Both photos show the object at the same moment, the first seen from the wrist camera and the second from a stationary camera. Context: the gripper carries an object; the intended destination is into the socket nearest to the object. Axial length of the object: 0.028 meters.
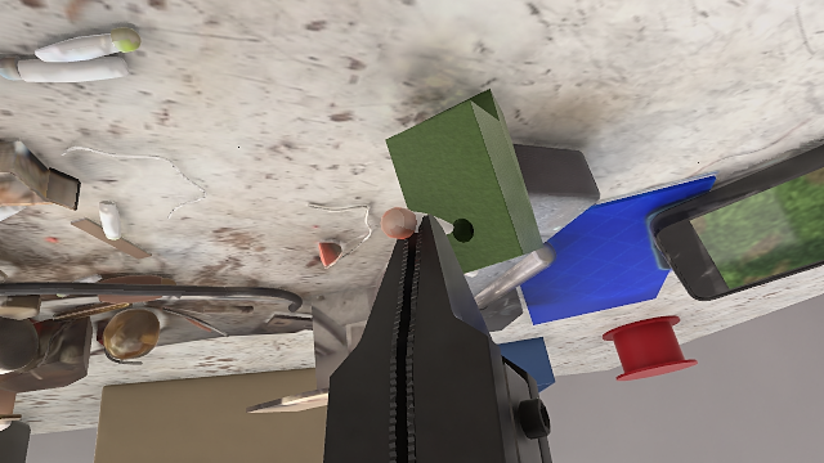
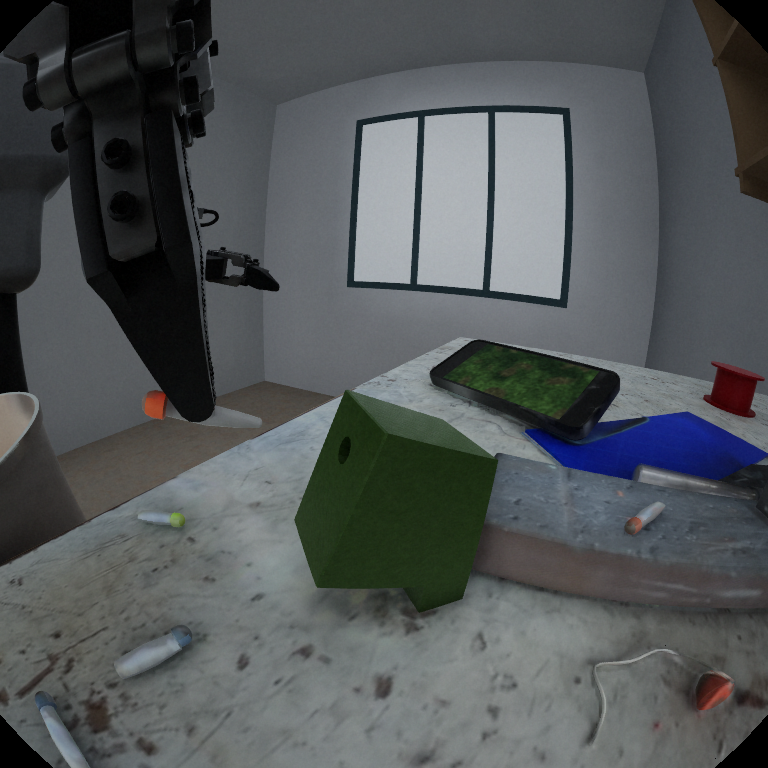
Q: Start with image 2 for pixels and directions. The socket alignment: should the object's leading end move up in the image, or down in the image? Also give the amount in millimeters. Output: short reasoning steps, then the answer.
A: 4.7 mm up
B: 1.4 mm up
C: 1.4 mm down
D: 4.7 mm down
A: Leading end at [261, 423], socket at [344, 450]
Gap along the axis ≈ 20.3 mm
Pushed straight in, it lands at [340, 443]
Its miss has a component of 5.8 px up in the image
Scale that way ≈ 4.11 px/mm
Offset = 5.8 / 4.11 = 1.4 mm
So: C
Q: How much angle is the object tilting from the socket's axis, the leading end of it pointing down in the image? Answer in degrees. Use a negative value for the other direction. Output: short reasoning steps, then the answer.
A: Leading end at [261, 423]
20 mm back along its center line: [174, 408]
If it were straight, that would be at [176, 398]
The difference has a component of 9.8 px down in the image
At about 4.64 px/mm, that's 9.8 / 4.64 = 2.1 mm
Its back end leans asin(2.1 / 20) = 6° that way, so its leading end points up in the image
So: -6
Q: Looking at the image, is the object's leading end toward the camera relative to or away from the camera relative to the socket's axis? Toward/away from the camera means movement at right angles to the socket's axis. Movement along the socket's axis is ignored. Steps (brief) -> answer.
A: Image 2: leading end at [261, 423], socket at [344, 450]
Image 1: leading end at [448, 229], socket at [462, 230]
Let g be the gap along the axis, d the offset away from image 2's camera, and s the offset downward in image 2
s ≈ -1.4 mm
In image 2 it looks 19.7 mm out along the axis: 0.91 g + 0.42 d = 19.7
In image 1 it looks 3.3 mm out along the axis: 0.31 g - 0.77 d + 0.56 s = 3.3
Solving: g = 20.3 mm, d = 2.9 mm
So: away
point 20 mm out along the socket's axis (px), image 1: [436, 232]
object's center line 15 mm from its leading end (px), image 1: [420, 224]
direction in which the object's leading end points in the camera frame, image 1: [0.45, 0.06, 0.89]
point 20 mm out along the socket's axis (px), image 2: [263, 430]
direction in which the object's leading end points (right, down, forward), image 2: [0.87, 0.18, 0.47]
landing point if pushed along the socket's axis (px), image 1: [473, 227]
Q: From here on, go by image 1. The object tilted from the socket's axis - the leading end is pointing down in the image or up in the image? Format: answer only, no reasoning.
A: down
